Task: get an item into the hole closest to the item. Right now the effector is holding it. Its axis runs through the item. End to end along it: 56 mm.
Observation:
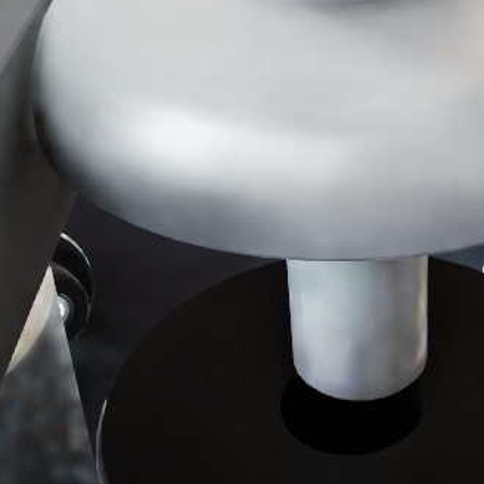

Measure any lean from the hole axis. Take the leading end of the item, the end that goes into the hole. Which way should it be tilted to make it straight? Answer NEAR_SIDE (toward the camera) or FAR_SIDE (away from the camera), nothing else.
FAR_SIDE

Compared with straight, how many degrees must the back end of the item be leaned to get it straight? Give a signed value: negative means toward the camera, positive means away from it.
-4.1°

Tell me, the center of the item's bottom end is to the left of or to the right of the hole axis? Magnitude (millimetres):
right, 1 mm

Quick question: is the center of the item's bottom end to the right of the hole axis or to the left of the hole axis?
right

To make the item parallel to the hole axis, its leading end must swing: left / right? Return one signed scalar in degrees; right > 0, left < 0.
1.1
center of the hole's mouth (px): (352, 402)
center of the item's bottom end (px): (360, 362)
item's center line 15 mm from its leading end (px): (354, 154)
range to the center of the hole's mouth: 8.5 cm
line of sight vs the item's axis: 52.2°
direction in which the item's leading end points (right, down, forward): [0.03, 0.87, 0.48]
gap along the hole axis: 3 mm
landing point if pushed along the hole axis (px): (362, 400)
